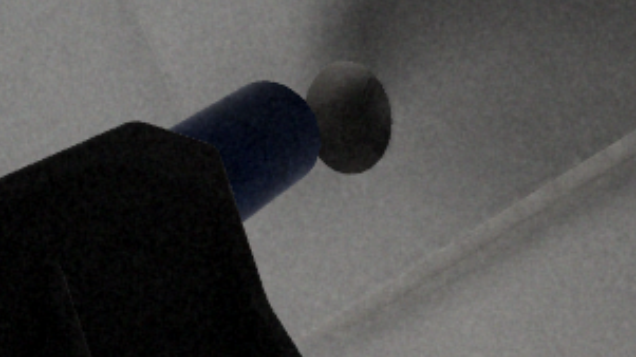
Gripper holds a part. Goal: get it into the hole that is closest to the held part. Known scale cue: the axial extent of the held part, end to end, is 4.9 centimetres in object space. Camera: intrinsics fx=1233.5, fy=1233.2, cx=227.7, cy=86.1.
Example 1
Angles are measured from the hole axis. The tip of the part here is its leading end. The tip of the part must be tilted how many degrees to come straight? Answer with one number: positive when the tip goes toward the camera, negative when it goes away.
+11°
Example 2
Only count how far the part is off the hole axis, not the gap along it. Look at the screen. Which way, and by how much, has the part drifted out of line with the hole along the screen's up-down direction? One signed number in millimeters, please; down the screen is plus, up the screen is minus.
+1.0 mm
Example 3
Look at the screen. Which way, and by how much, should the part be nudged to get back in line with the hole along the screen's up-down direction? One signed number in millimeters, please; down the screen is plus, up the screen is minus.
-1.0 mm
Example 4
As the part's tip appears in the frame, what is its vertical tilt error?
Tip tilted up
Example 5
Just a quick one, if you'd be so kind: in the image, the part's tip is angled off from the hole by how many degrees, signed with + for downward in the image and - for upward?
-15°
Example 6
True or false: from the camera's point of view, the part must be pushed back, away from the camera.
False
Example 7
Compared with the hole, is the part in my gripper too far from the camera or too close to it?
It's too far from the camera.
